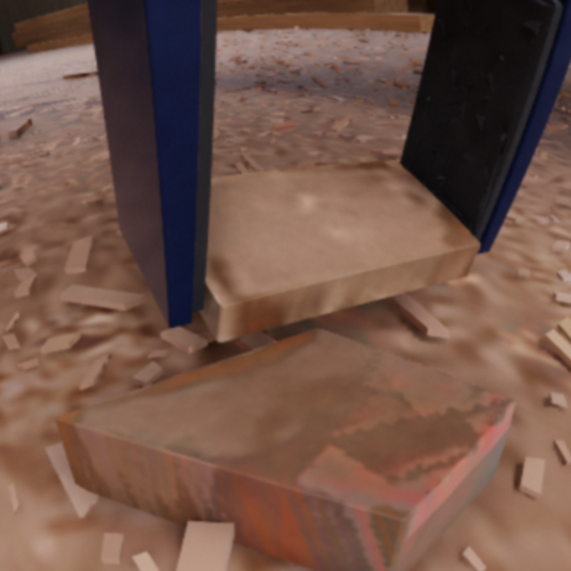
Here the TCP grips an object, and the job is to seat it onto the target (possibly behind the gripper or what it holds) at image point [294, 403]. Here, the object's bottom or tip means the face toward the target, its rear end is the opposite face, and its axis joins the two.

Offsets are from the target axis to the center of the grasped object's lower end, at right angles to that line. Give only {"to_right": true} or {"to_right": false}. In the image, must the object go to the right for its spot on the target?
{"to_right": false}
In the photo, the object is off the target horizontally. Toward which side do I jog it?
The left side
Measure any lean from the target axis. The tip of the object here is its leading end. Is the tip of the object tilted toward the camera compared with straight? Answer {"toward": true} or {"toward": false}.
{"toward": false}
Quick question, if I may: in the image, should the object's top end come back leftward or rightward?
It should come back 10° leftward.
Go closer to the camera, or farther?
Closer.
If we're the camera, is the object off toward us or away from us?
away from us
